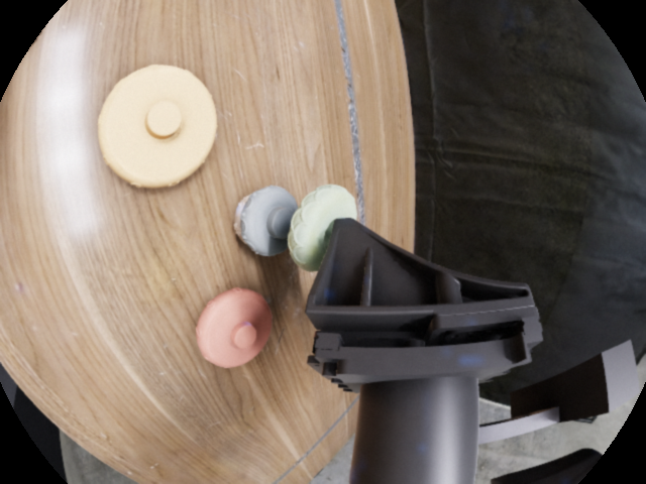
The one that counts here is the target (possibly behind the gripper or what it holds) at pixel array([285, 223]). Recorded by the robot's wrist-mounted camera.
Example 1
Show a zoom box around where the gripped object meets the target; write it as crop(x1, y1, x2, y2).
crop(240, 160, 350, 270)
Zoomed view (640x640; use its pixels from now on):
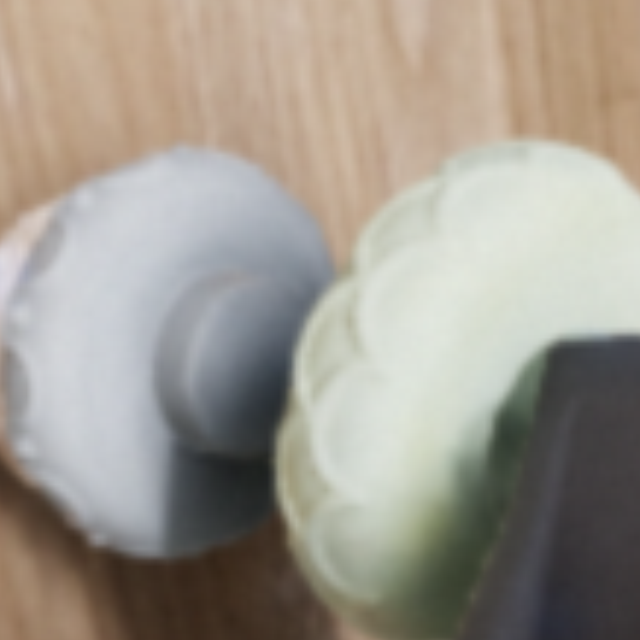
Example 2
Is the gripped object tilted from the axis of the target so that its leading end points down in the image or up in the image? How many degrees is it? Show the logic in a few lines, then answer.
Leading end at (447, 380)
10 mm back along its center line: (506, 406)
If it were straight, that would be at (507, 390)
The difference has a component of 15.8 px down in the image
At about 7.93 px/mm, that's 15.8 / 7.93 = 2.0 mm
Its rear end leans asin(2.0 / 10) = 12° that way, so its leading end points up in the image
=> 12 deg up
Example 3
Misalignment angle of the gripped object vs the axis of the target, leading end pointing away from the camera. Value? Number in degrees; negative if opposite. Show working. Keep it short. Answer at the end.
If it were straight, the gripped object would be seen about 50° from end-on
It's seen about 54° from end-on
Its rear end leans 54 - 50 = 4° away from the camera, so its leading end points toward the camera
=> -4
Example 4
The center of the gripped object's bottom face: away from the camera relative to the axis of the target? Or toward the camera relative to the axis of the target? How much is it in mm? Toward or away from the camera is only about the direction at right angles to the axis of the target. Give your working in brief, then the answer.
Leading end at (447, 380), target at (262, 369)
Gap along the axis ≈ 29.6 mm
Pushed straight on, it lands at (293, 354)
Its miss has a component of 27.6 px away from the camera
Scale that way ≈ 5.12 px/mm
Offset = 27.6 / 5.12 = 5.4 mm
=> 5.4 mm away
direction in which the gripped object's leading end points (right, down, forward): [-0.76, -0.37, 0.54]
